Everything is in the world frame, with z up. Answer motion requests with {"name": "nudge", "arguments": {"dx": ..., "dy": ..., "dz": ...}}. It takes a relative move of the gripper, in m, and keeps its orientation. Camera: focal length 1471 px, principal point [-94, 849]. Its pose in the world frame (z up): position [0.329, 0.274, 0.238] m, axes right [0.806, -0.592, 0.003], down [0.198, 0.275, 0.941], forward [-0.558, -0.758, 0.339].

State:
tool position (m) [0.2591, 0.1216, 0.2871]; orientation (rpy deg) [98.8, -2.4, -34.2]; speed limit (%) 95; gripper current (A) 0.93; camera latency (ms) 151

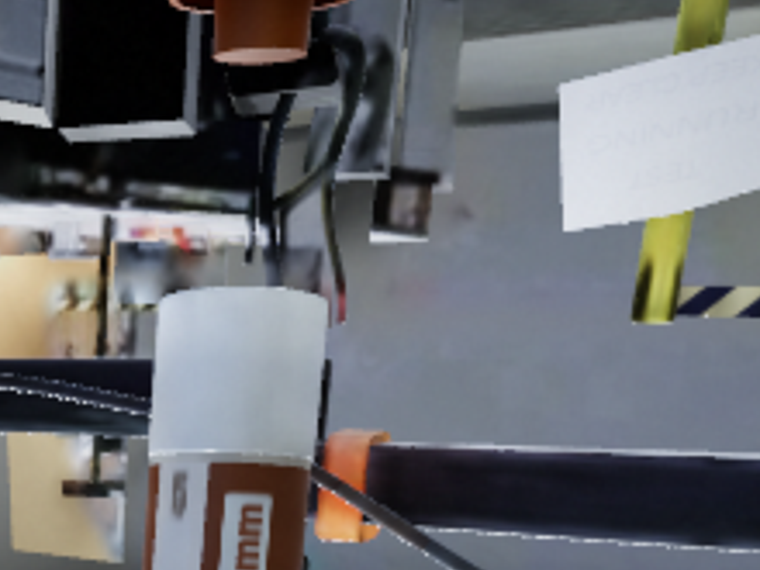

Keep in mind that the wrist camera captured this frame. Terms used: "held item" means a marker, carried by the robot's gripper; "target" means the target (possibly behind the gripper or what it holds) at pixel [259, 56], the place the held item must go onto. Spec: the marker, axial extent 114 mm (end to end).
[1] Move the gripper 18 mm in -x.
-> {"name": "nudge", "arguments": {"dx": -0.0180, "dy": 0.0000, "dz": 0.0000}}
